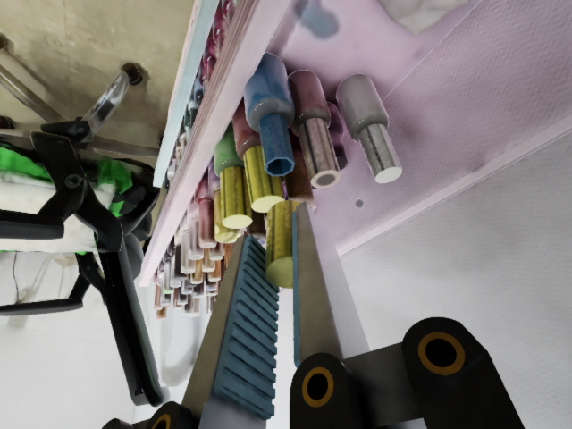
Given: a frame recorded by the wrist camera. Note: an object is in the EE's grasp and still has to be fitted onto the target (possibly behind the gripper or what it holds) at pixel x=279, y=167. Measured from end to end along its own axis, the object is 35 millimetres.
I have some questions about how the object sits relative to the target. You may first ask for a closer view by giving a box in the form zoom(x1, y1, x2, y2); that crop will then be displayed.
zoom(140, 100, 370, 330)
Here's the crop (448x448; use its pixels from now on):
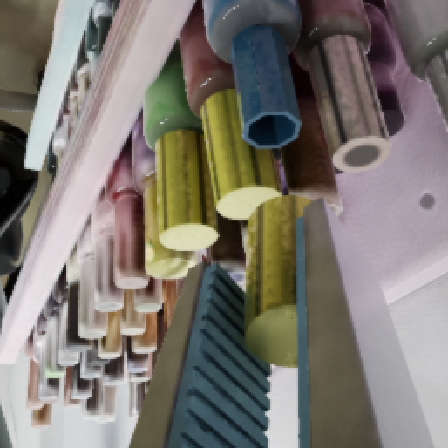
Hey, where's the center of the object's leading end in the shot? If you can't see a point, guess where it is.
x=288, y=227
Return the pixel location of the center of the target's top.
x=271, y=130
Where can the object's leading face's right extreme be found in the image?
x=329, y=222
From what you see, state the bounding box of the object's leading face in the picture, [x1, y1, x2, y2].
[247, 194, 329, 257]
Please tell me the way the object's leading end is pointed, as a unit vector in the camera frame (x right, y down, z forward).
[-0.03, -0.63, 0.77]
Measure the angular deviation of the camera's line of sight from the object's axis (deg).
40
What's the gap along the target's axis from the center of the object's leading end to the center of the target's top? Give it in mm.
26 mm
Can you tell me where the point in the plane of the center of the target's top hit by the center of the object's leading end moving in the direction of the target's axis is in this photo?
x=274, y=145
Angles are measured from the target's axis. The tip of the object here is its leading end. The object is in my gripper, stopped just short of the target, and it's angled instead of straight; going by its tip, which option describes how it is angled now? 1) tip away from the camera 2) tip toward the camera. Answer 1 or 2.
1
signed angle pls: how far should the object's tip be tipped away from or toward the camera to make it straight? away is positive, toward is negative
-22°
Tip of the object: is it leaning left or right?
Right.
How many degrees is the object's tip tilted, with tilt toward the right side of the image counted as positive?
4°
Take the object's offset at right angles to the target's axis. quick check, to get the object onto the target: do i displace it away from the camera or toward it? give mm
toward the camera, 7 mm
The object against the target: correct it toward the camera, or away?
toward the camera
